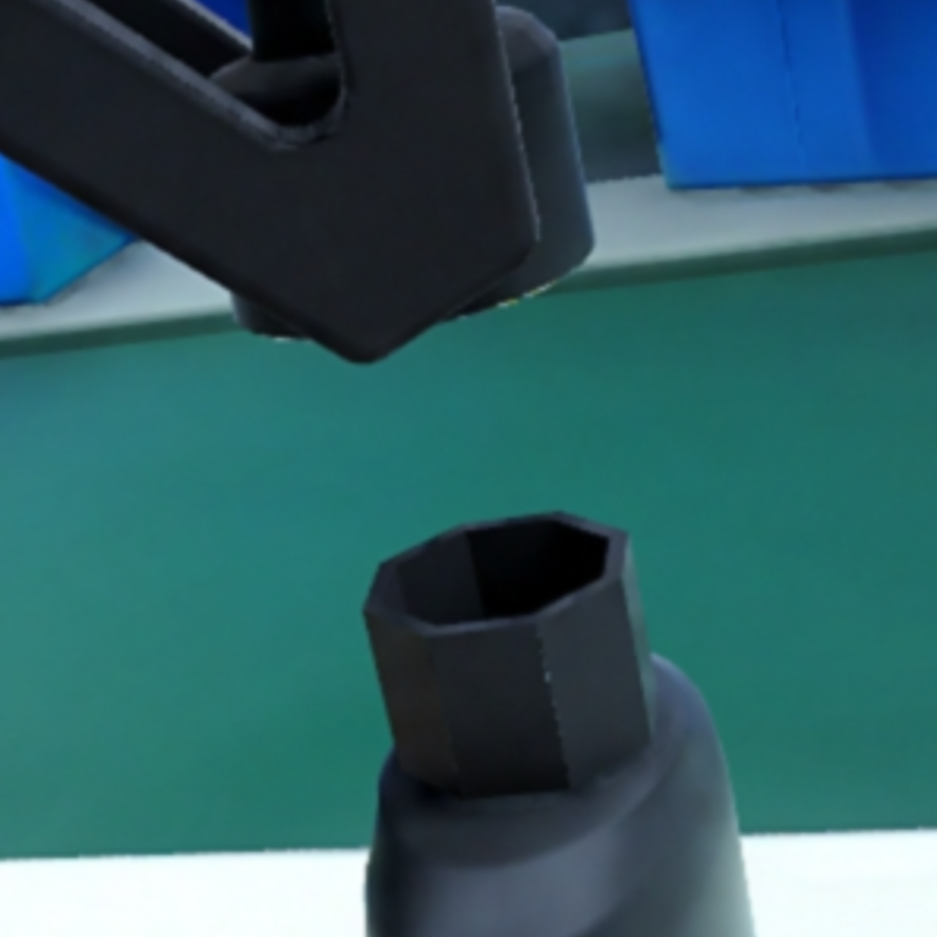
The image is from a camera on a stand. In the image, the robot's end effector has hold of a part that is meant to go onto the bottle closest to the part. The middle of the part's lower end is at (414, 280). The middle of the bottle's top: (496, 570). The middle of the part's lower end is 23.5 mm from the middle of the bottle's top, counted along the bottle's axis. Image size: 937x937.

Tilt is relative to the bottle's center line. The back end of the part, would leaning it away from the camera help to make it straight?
No
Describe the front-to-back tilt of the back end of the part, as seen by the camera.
Leaning away from the camera
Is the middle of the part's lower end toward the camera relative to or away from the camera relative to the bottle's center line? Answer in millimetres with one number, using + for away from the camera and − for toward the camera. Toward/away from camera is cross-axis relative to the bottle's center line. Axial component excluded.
-0.5
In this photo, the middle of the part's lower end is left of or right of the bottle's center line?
Left
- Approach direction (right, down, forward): [0.20, 0.91, 0.37]
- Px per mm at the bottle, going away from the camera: 5.4
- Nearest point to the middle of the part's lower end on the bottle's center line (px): (434, 274)
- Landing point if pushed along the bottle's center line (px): (477, 577)
